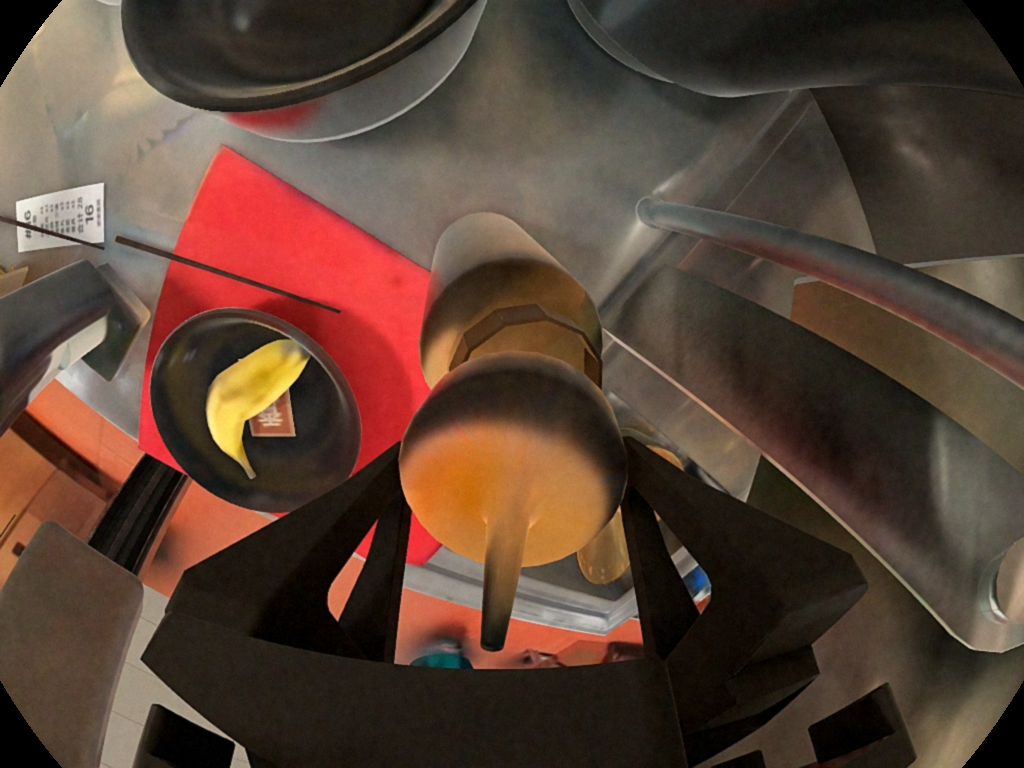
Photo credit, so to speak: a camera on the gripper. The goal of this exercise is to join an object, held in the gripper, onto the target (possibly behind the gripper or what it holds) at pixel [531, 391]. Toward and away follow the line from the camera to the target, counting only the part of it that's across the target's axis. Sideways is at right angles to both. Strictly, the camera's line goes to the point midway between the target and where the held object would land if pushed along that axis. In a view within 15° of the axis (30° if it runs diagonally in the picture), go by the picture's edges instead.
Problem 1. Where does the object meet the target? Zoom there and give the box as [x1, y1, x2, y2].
[290, 168, 890, 768]
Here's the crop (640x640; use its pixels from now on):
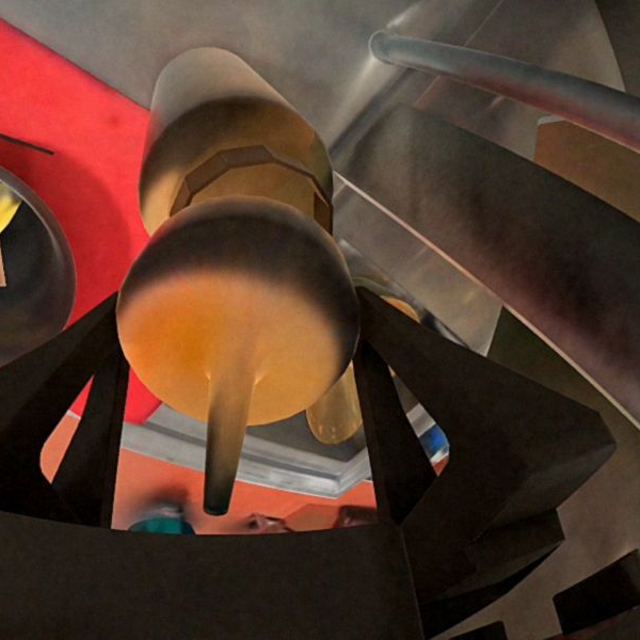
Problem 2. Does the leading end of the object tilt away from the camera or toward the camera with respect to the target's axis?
away
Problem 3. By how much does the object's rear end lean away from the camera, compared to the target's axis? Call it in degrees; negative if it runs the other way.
-13
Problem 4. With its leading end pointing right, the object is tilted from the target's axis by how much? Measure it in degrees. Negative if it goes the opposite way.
8
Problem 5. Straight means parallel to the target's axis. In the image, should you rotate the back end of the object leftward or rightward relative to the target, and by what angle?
Rightward, 8°
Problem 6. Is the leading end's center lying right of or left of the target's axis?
left
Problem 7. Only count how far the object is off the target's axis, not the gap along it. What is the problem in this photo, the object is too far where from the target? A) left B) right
A
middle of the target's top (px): (257, 238)
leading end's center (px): (242, 303)
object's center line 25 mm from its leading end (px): (242, 355)
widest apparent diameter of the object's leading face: 218 px
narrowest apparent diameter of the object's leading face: 192 px
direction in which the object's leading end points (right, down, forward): [0.01, -0.33, 0.94]
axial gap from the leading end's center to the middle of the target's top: 28 mm
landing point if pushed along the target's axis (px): (223, 252)
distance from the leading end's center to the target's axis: 12 mm
